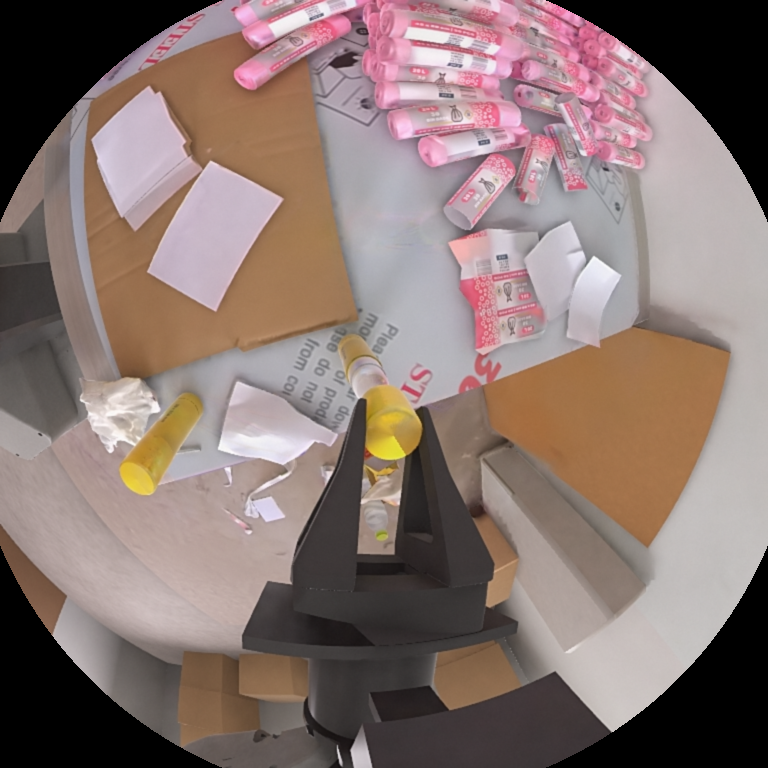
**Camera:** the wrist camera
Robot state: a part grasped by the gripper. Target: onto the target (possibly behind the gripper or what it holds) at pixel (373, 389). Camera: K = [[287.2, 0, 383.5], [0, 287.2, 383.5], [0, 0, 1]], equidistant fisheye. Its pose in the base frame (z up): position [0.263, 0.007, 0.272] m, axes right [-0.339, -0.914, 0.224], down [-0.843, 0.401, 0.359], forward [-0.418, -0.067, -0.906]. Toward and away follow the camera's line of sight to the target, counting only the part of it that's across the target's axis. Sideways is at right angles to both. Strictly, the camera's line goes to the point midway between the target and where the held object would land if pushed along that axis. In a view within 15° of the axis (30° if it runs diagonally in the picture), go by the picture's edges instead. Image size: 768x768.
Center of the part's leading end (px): [383, 408]
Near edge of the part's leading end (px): [372, 387]
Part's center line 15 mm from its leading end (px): [388, 421]
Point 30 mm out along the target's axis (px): [385, 414]
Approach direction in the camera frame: [-0.22, -0.36, 0.91]
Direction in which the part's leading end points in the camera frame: [-0.15, -0.32, 0.94]
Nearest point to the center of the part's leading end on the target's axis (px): [379, 403]
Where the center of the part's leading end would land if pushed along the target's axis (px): [376, 394]

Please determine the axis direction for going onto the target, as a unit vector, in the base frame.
[0.00, 0.00, -1.00]

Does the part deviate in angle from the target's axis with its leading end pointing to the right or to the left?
Right

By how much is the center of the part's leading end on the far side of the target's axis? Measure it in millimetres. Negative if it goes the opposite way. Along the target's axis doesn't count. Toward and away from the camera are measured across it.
4

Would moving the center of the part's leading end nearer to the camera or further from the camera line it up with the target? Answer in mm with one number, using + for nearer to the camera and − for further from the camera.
4

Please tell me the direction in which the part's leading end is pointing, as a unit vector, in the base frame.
[-0.07, -0.05, -1.00]

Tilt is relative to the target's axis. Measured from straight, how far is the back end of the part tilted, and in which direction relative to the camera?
4°, toward the camera

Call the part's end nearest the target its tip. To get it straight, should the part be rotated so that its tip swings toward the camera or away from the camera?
Toward the camera

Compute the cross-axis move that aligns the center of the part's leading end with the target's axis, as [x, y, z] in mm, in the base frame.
[3.8, 0.7, 0.0]
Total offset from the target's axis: 4 mm
